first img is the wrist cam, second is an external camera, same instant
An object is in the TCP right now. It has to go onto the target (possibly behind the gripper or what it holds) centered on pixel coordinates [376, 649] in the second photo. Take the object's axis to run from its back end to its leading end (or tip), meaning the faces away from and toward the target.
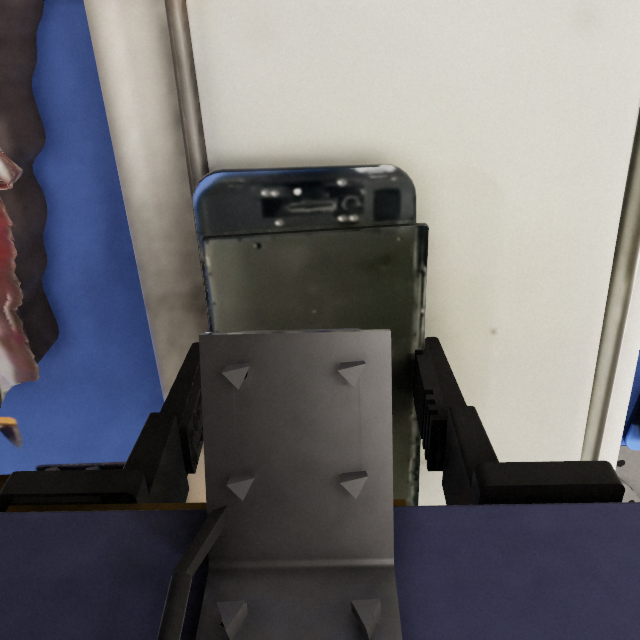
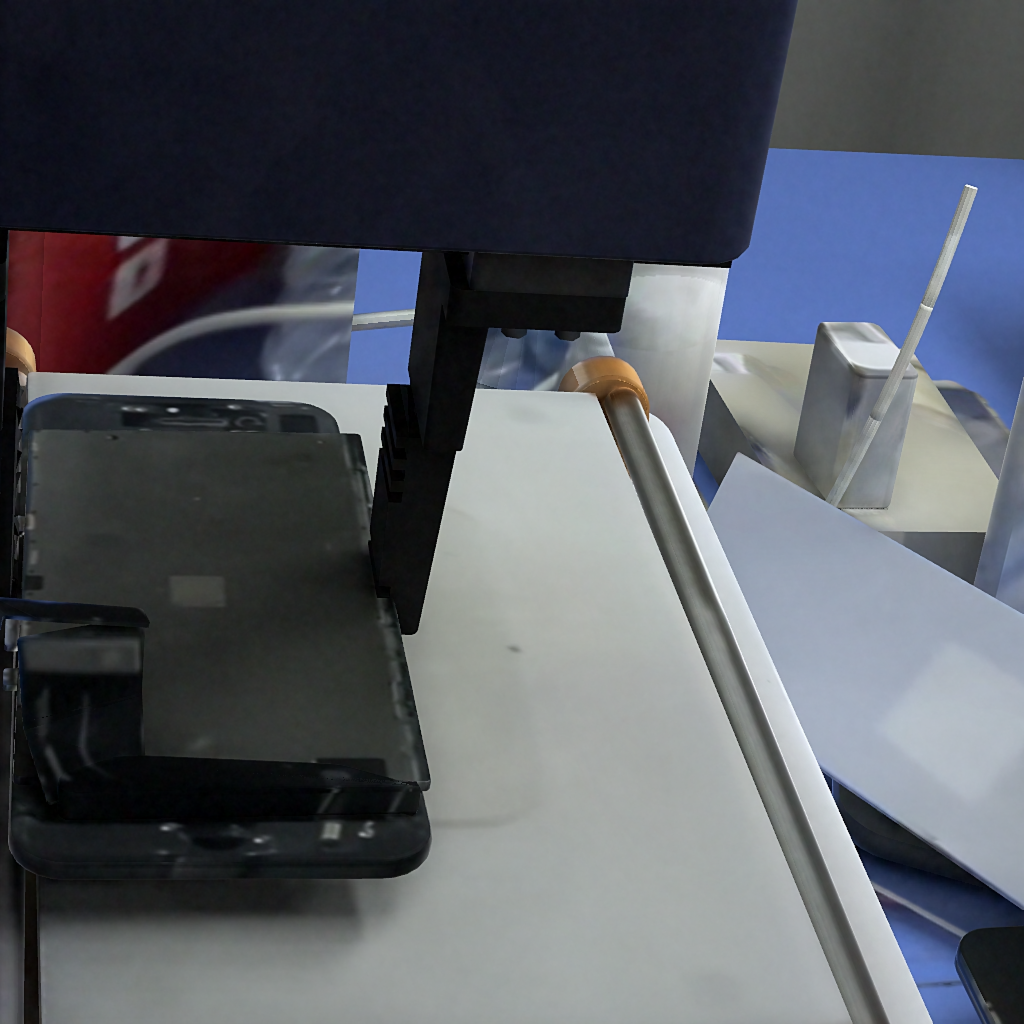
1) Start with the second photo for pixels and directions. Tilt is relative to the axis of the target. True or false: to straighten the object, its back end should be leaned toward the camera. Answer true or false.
false

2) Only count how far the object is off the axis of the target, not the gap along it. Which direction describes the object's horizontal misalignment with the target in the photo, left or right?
Left

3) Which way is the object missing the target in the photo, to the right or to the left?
It's missing it to the left.

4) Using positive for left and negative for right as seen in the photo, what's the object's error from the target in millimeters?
+29.0 mm

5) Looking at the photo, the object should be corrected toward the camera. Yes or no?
No
